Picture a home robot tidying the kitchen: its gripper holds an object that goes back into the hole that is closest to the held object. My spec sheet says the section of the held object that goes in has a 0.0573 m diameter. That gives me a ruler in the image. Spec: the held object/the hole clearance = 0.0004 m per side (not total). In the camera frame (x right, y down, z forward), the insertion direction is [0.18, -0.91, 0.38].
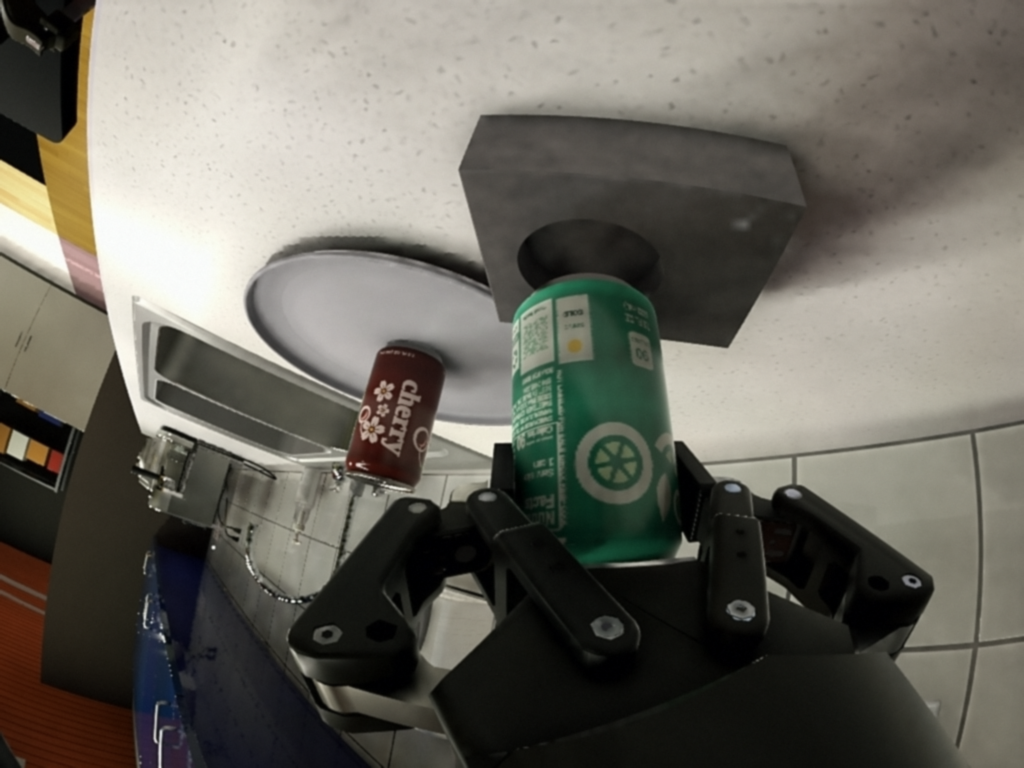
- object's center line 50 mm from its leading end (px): (591, 423)
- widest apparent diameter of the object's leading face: 115 px
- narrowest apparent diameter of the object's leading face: 64 px
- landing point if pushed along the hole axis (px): (585, 288)
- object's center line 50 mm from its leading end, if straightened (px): (567, 422)
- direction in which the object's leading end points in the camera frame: [0.01, -0.91, 0.41]
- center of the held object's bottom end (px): (583, 306)
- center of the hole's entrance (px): (589, 270)
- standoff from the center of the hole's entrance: 9.0 mm

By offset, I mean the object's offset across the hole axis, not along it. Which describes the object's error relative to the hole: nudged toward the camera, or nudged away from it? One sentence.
It's nudged away from the camera.

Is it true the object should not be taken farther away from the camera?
Yes

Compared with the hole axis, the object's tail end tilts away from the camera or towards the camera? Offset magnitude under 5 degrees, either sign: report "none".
none

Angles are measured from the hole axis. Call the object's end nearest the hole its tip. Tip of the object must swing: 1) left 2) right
2

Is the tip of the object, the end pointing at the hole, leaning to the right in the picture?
No
